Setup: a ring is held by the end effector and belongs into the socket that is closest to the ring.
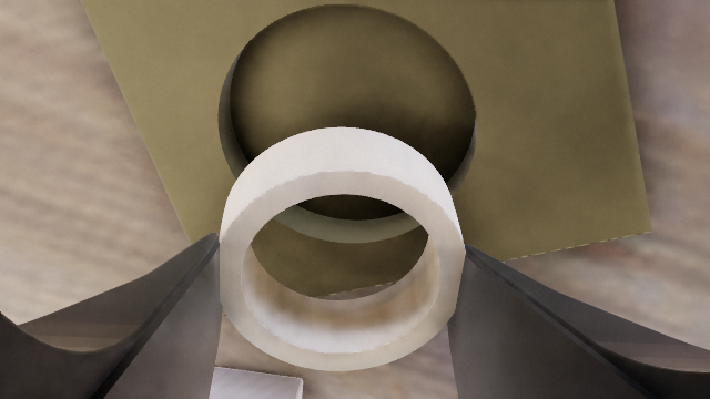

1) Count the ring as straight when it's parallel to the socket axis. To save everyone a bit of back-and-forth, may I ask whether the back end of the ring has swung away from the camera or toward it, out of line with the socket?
Away
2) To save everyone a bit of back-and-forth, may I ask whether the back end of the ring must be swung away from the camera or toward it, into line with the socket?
Toward
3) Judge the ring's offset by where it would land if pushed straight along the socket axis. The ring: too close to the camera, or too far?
Too far
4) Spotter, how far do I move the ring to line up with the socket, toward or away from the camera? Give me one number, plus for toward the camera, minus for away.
+16 mm
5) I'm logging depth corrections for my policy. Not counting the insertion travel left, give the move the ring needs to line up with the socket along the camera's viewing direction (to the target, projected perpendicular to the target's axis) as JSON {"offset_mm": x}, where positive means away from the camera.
{"offset_mm": -16}
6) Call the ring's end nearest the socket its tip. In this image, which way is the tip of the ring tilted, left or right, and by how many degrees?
Left, 9.0 degrees
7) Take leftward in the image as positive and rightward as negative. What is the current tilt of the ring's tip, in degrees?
9.0°
